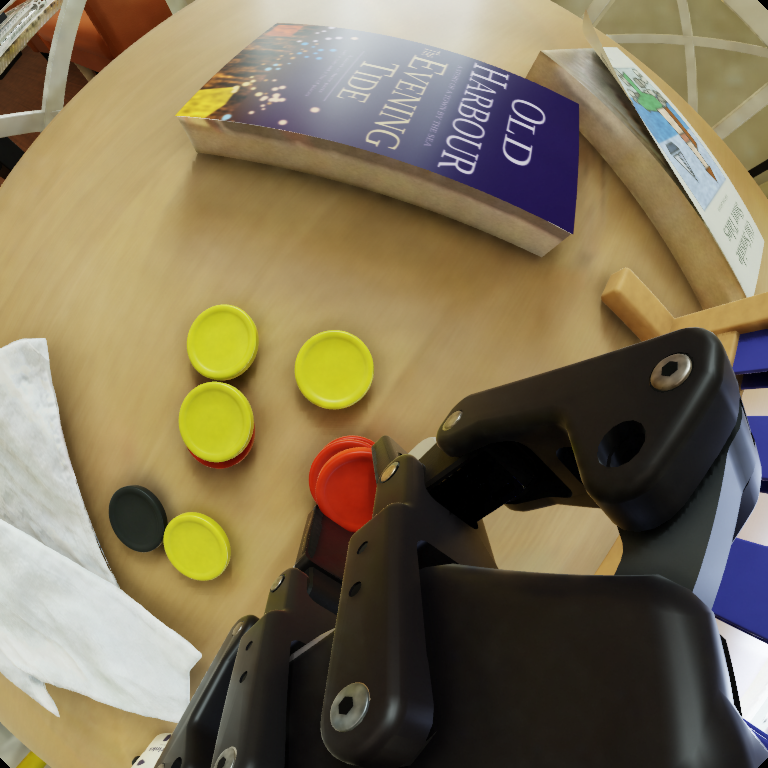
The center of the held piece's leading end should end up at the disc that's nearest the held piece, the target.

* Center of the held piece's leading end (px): (360, 488)
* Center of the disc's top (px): (349, 481)
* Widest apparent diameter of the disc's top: 83 px
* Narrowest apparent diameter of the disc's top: 80 px
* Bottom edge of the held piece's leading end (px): (361, 526)
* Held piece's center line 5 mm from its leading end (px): (361, 494)
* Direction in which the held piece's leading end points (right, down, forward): [-0.08, -0.12, 0.99]
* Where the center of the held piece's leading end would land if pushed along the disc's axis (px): (360, 483)
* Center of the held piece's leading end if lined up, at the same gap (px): (349, 486)

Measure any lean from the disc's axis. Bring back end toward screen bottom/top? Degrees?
Toward screen top, 10.6°

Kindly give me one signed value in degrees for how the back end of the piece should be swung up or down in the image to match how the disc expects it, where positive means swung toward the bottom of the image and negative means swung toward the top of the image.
-10.6°

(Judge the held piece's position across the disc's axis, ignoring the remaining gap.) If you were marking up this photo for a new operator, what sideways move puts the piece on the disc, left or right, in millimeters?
Left, 3.9 mm
